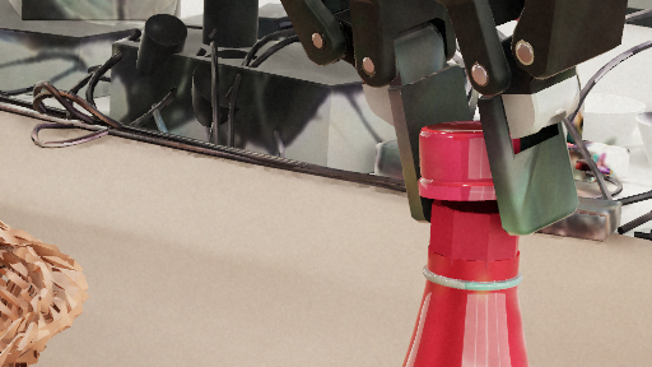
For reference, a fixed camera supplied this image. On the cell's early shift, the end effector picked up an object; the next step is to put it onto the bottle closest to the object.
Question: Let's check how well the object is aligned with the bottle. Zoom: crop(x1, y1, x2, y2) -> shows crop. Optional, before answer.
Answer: crop(400, 60, 600, 260)
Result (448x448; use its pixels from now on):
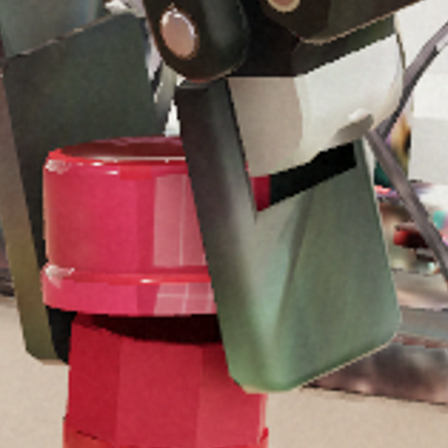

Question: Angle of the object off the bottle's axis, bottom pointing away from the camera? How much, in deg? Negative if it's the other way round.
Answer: -5

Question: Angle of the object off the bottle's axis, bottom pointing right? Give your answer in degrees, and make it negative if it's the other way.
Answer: 5

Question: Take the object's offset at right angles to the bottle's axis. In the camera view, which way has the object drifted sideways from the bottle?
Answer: To the left

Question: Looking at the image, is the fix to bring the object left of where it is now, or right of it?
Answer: The fix is to bring it right.

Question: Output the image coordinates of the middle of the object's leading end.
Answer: (169, 297)

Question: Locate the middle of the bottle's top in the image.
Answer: (172, 322)

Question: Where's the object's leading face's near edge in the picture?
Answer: (166, 315)

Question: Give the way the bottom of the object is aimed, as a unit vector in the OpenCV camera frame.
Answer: [0.03, 0.99, 0.13]

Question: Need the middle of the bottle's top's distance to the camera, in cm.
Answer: 68.6 cm

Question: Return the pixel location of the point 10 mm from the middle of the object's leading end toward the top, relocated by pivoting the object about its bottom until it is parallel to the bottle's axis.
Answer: (174, 212)

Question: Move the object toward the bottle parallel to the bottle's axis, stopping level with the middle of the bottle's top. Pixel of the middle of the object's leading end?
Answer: (167, 324)
